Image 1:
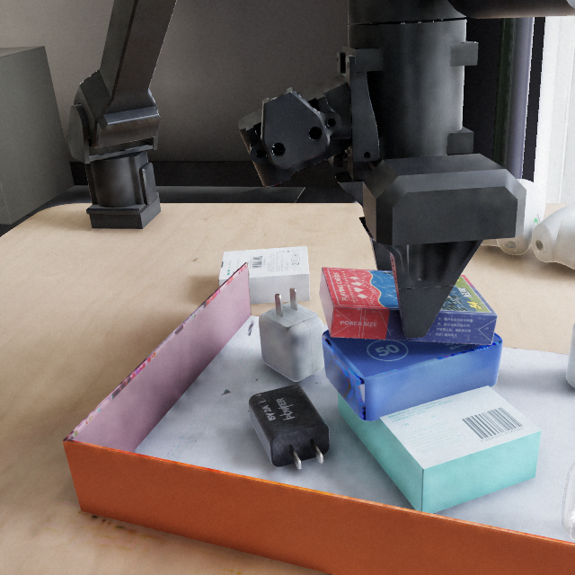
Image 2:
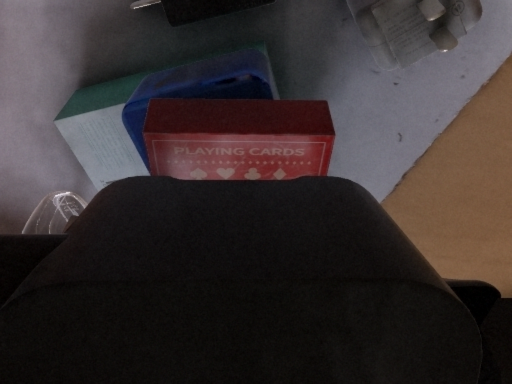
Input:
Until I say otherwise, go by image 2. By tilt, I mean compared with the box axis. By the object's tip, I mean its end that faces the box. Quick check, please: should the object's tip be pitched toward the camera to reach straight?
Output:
No
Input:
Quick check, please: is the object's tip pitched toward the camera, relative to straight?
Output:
Yes
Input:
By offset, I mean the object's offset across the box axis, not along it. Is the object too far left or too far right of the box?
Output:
right
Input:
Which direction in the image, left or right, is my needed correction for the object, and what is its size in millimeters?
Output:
Left, 5.8 mm
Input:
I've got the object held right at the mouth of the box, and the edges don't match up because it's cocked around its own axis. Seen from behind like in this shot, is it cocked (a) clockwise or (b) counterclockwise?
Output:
a
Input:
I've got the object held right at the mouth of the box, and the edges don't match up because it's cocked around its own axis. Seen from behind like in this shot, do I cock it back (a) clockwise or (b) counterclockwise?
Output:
b
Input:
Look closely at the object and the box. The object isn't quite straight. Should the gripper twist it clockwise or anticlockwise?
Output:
anticlockwise
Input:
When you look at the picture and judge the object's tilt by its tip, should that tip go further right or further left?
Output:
The tip should go further right.
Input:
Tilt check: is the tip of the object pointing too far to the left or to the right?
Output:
left
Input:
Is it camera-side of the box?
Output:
Yes.
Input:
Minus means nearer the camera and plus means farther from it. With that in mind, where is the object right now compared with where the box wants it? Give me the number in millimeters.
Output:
-5.1 mm
